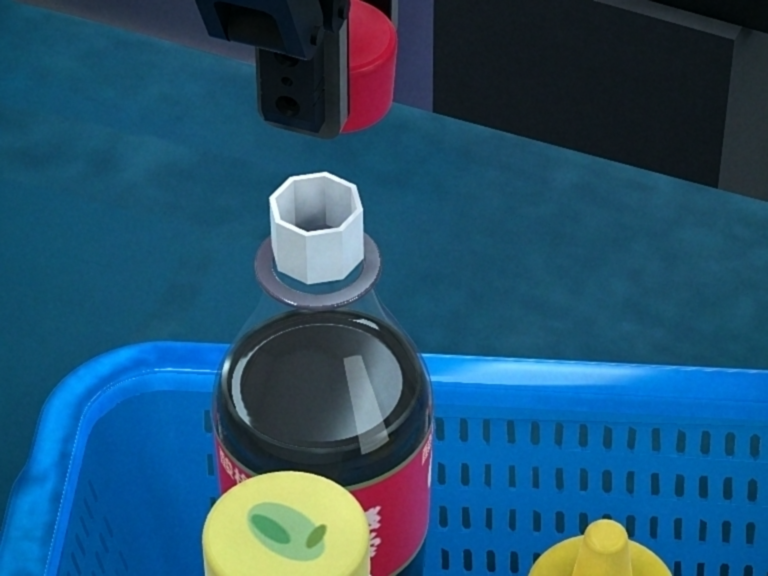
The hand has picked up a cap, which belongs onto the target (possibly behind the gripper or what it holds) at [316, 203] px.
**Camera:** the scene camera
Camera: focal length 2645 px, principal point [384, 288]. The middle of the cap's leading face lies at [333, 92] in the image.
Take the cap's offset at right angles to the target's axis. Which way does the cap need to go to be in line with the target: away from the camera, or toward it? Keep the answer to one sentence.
It needs to go toward the camera.

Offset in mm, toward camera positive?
-6.5 mm

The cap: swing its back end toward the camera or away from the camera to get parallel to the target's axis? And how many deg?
Away, 2°

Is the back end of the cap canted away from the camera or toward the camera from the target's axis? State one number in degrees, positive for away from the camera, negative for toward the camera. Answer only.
-2

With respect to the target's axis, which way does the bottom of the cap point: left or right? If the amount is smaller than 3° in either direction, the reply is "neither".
Left

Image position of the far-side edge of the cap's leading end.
[332, 53]

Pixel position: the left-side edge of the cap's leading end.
[274, 91]

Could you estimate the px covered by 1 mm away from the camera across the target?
2.6

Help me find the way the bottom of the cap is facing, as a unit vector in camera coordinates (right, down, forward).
[-0.06, 0.69, 0.72]

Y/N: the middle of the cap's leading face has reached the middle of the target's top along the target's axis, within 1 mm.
No

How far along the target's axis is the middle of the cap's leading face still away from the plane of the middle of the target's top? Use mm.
32.4 mm

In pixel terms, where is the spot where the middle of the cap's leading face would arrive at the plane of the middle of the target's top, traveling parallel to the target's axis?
[336, 186]
